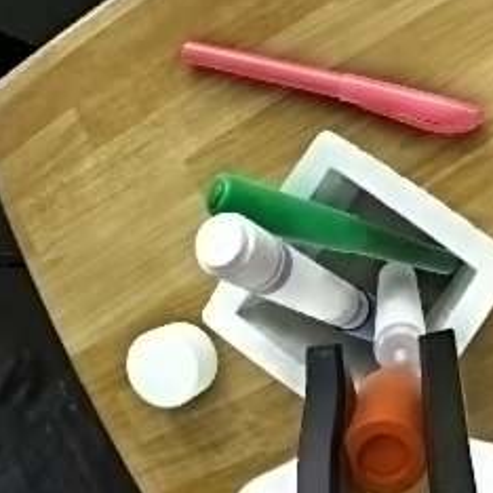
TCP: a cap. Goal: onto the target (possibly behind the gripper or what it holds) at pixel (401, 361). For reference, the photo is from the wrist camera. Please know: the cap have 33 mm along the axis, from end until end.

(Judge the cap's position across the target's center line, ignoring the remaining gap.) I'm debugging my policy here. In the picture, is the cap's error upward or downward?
Downward
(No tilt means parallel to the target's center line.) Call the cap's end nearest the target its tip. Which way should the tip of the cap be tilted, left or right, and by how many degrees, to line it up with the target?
Right, 2 degrees
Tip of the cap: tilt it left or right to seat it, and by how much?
Right by 2°
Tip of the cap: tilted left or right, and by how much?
Left by 2°
